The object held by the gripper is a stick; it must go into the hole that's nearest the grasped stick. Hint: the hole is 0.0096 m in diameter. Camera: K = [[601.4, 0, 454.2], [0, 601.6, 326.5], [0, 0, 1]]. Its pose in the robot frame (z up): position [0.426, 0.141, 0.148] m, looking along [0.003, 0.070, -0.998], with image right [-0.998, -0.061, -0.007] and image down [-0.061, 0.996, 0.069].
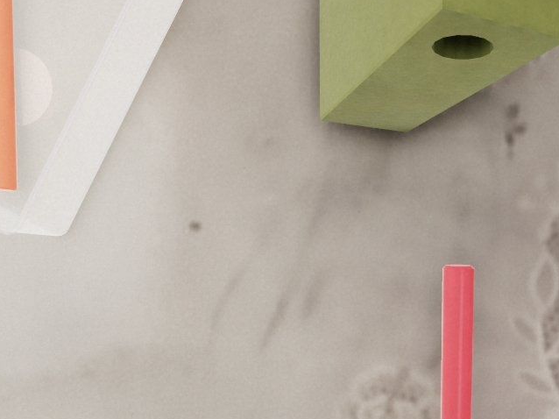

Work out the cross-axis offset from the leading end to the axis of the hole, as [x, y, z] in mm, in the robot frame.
[-0.2, 0.0, -3.4]
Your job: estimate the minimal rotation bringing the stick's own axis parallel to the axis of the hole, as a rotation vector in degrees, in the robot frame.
[6, 0, 0]
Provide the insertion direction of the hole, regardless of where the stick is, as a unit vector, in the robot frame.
[0.05, -1.00, 0.00]
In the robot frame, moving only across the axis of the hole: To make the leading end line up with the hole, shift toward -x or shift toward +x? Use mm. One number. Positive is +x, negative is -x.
0
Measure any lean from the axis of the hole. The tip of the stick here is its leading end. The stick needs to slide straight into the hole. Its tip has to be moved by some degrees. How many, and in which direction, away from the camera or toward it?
6 degrees, away from the camera.
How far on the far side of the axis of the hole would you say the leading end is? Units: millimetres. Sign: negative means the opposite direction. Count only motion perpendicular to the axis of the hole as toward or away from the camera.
-3
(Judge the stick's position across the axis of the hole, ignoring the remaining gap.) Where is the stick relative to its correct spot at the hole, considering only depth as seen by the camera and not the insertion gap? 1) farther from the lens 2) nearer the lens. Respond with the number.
2
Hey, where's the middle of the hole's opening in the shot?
(462, 47)
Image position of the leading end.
(458, 265)
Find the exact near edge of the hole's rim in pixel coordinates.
(462, 34)
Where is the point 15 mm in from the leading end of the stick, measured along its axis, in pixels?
(457, 360)
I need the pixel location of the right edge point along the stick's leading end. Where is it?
(474, 265)
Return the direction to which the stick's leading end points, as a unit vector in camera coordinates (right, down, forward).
[0.01, -0.99, -0.17]
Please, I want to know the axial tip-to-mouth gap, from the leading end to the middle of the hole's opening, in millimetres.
34
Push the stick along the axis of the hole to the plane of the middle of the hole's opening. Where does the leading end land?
(461, 39)
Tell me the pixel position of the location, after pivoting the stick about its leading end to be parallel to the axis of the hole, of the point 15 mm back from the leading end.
(457, 362)
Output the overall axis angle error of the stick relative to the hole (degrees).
6
